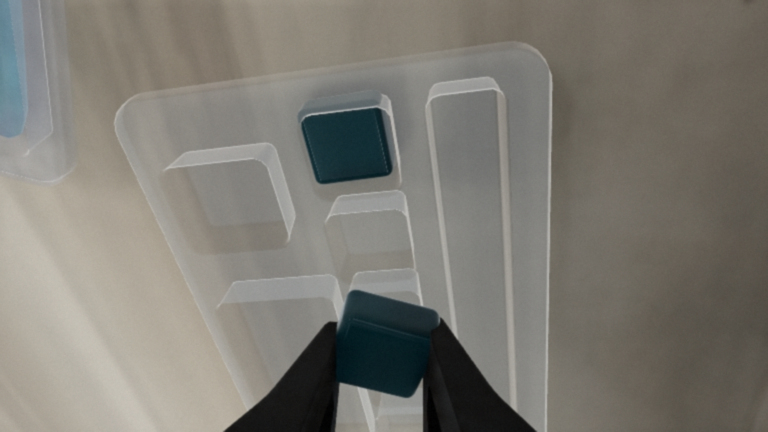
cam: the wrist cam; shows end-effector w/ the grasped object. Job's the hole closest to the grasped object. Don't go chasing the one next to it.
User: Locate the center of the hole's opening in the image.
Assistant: (370, 248)
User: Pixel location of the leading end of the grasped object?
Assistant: (383, 327)
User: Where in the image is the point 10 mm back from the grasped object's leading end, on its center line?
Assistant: (380, 363)
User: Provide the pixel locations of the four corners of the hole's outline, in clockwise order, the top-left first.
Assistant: (321, 216), (406, 208), (417, 279), (339, 284)
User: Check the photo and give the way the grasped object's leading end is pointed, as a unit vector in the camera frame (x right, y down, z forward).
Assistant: [0.06, -0.54, 0.84]
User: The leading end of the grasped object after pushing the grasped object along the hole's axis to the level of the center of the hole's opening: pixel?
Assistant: (391, 250)
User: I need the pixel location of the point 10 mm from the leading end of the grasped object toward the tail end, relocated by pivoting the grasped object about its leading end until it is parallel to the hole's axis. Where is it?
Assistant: (379, 363)
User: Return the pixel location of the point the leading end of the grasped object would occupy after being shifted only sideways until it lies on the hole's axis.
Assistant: (357, 325)
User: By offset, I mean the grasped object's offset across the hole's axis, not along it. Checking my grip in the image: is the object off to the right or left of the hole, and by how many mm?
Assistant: Right, 5.7 mm
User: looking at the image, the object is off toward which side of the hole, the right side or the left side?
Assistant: the right side
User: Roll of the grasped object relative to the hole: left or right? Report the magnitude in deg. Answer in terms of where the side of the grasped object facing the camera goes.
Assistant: Right, 24.6 deg
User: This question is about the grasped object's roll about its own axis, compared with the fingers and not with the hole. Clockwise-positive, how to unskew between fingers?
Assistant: -13.7°
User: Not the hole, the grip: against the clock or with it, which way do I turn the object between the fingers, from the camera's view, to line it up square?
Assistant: against
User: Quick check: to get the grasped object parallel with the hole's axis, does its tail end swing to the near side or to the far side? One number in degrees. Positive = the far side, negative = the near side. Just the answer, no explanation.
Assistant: +0.5
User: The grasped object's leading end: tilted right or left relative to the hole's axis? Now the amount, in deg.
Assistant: Left, 0.8 deg
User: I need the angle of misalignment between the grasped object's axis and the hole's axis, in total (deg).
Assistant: 0.9 deg
